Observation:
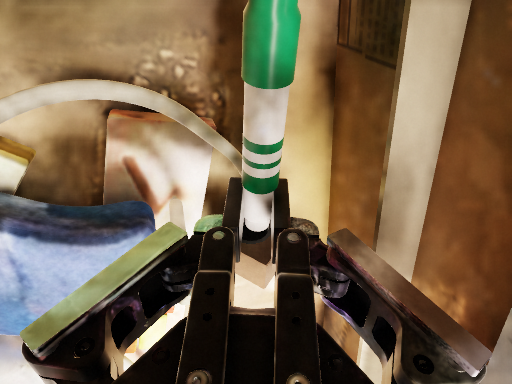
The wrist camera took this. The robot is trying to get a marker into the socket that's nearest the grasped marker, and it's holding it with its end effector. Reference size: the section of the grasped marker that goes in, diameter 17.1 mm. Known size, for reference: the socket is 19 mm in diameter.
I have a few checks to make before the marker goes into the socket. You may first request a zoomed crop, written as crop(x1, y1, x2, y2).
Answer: crop(180, 140, 330, 290)
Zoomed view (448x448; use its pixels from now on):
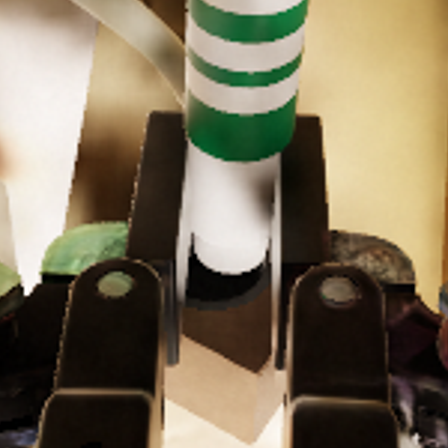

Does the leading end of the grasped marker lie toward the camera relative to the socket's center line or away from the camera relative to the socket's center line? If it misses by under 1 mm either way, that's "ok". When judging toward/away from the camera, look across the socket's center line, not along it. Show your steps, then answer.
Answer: Leading end at [230, 244], socket at [212, 258]
Gap along the axis ≈ 1.9 mm
Pushed straight in, it lands at [229, 251]
Its miss has a component of 7.4 px away from the camera
Scale that way ≈ 4.32 px/mm
Offset = 7.4 / 4.32 = 1.7 mm
So: away

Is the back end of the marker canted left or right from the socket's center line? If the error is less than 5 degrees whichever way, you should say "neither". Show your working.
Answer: Leading end at [230, 244]
30 mm back along its center line: [239, 119]
If it were straight, that would be at [235, 120]
The difference has a component of 3.7 px right
At about 6.33 px/mm, that's 3.7 / 6.33 = 0.6 mm
Its back end leans asin(0.6 / 30) = 1° that way, so its leading end points left
So: neither

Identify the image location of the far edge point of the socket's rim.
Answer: [214, 218]

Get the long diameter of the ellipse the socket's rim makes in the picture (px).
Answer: 108 px

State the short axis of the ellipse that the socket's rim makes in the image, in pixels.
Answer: 83 px

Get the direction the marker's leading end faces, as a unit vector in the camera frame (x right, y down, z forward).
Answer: [-0.05, 0.72, 0.70]
